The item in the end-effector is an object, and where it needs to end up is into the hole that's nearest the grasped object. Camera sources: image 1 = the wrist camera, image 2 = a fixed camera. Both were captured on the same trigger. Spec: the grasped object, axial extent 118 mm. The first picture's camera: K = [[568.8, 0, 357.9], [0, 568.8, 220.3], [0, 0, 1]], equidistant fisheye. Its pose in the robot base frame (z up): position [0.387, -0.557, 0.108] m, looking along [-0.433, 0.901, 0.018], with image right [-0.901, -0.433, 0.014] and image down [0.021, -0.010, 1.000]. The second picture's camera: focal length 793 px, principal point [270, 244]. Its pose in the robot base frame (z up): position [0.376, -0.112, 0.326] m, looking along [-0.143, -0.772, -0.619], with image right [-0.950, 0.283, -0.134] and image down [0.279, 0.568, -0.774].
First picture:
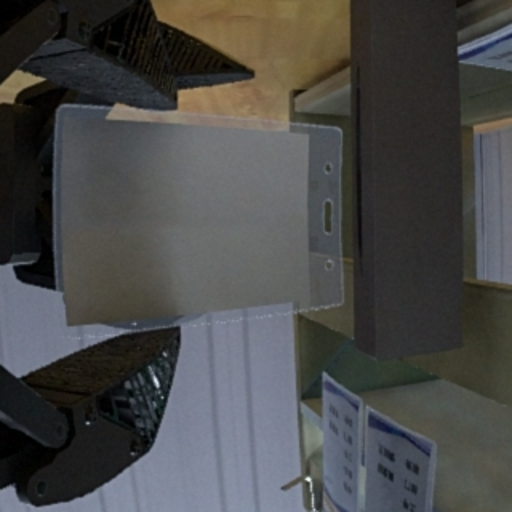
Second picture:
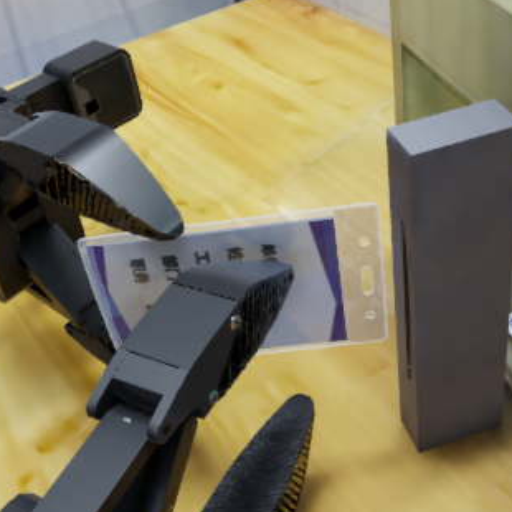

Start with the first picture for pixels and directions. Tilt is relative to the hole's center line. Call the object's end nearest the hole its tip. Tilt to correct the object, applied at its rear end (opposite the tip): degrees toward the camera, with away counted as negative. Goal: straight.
-16°
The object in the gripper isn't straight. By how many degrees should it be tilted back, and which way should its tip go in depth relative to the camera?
16°, tip toward the camera
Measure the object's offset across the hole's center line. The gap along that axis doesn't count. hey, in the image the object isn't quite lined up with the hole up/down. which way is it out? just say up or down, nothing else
down
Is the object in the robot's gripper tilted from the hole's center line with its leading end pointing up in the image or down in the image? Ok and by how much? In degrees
1° down
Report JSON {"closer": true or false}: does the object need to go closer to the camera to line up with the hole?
{"closer": false}
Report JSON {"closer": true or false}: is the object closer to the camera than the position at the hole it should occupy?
{"closer": true}
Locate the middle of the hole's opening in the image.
[358, 170]
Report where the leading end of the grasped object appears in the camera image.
[342, 216]
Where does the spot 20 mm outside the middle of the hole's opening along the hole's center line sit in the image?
[315, 169]
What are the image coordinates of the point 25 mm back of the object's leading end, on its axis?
[293, 217]
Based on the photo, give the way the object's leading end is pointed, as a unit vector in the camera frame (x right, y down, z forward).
[0.75, -0.02, 0.66]
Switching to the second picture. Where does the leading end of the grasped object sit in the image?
[384, 277]
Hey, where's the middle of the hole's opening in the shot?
[407, 309]
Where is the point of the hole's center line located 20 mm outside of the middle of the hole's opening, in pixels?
[363, 323]
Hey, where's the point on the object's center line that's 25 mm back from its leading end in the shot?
[322, 284]
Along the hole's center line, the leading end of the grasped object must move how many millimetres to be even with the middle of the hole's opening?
9 mm
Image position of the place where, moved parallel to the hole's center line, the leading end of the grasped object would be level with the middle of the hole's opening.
[404, 271]
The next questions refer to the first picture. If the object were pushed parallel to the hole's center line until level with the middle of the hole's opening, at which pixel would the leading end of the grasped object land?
[360, 216]
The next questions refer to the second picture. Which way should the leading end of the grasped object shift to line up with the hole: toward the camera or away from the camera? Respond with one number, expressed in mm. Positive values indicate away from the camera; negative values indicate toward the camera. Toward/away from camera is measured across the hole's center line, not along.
13
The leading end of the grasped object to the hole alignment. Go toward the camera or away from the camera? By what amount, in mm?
13 mm away
